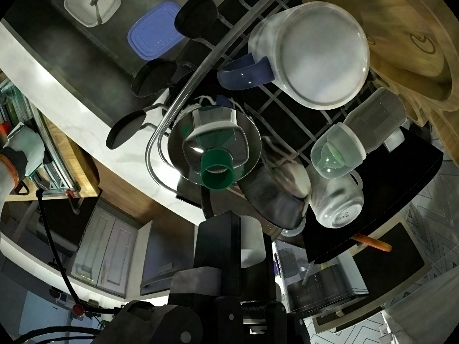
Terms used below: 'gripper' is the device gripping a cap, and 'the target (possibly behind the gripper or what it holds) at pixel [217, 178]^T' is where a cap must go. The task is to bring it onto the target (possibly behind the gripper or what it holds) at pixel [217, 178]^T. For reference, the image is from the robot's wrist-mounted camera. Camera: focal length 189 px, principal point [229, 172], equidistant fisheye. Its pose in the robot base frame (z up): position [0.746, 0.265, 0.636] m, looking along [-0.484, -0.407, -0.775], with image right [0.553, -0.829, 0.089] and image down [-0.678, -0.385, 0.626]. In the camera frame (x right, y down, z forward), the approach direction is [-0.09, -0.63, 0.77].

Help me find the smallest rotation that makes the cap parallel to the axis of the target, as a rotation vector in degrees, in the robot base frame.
[2, 1, 0]
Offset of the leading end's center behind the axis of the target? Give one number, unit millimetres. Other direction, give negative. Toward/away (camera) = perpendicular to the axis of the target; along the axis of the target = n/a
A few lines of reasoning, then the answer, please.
Leading end at [238, 228], target at [217, 178]
Gap along the axis ≈ 28.8 mm
Pushed straight on, it lands at [233, 190]
Its miss has a component of 14.1 px away from the viewer
Scale that way ≈ 1.21 px/mm
Offset = 14.1 / 1.21 = 11.7 mm
Answer: 11.7
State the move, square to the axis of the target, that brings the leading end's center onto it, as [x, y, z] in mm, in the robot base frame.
[4.0, 13.9, 0.0]
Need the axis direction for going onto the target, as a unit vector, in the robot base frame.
[0.00, 0.00, -1.00]
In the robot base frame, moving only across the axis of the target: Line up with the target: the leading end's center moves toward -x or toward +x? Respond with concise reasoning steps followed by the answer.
Move to the right ≈ -8.5 mm, along [0.61, -0.79, 0.00]
Move away from the viewer ≈ -11.7 mm, along [-0.79, -0.61, 0.00]
x: -8.5 × 0.61 + -11.7 × -0.79 = 4.1 mm
Answer: +x
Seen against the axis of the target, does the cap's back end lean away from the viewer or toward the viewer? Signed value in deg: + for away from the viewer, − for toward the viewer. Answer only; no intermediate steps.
0
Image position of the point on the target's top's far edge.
[219, 190]
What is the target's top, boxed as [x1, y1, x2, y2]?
[200, 164, 234, 190]
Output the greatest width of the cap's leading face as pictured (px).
45
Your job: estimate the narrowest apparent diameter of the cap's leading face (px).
24
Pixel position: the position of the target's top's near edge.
[215, 164]
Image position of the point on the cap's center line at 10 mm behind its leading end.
[240, 245]
